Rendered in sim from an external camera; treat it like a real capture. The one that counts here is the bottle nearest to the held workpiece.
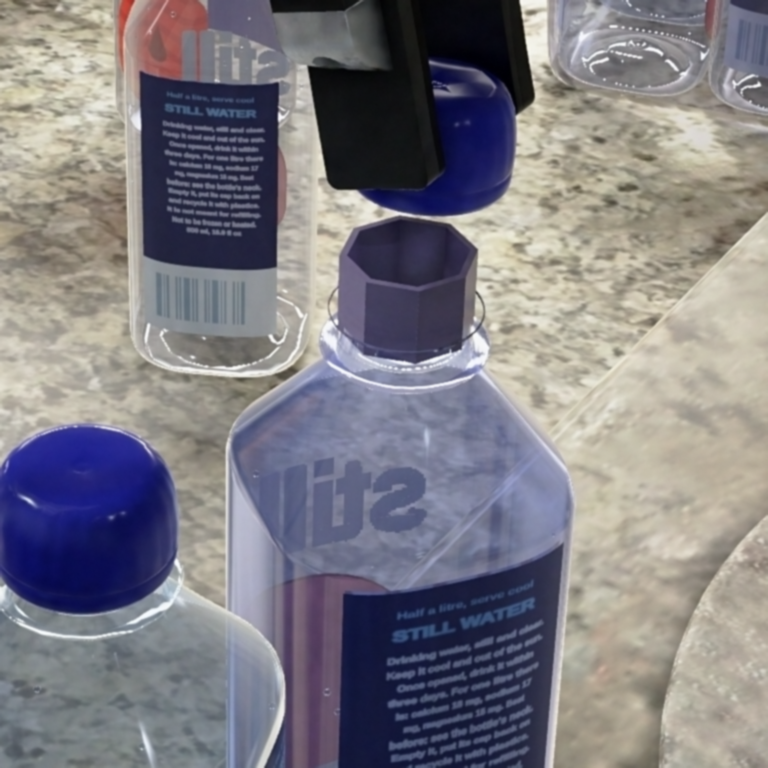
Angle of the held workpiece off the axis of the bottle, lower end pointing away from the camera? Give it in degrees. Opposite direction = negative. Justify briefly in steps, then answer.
If it were straight, the held workpiece would be seen about 59° from end-on
It's seen about 64° from end-on
Its tail end leans 64 - 59 = 5° farther from the camera, so its lower end points closer to the camera
So: -5
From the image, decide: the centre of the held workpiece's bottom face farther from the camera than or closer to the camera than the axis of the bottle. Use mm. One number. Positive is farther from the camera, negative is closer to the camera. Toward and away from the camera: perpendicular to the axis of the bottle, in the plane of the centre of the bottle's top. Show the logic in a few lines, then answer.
Lower end at [428, 182], bottle at [408, 252]
Gap along the axis ≈ 11.8 mm
Pushed straight on, it lands at [425, 234]
Its miss has a component of 18.8 px farther from the camera
Scale that way ≈ 2.82 px/mm
Offset = 18.8 / 2.82 = 6.7 mm
So: 6.7
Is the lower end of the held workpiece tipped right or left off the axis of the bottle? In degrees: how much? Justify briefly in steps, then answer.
Lower end at [428, 182]
20 mm back along its center line: [435, 85]
If it were straight, that would be at [432, 89]
The difference has a component of 2.7 px right
At about 5.38 px/mm, that's 2.7 / 5.38 = 0.5 mm
Its tail end leans asin(0.5 / 20) = 1° that way, so its lower end points left
So: left, 1°
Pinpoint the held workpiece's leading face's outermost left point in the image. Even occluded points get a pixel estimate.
[346, 176]
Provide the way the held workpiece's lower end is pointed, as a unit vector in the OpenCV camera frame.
[-0.06, 0.87, 0.50]
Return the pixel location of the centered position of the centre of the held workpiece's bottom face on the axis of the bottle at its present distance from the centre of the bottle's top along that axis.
[411, 199]
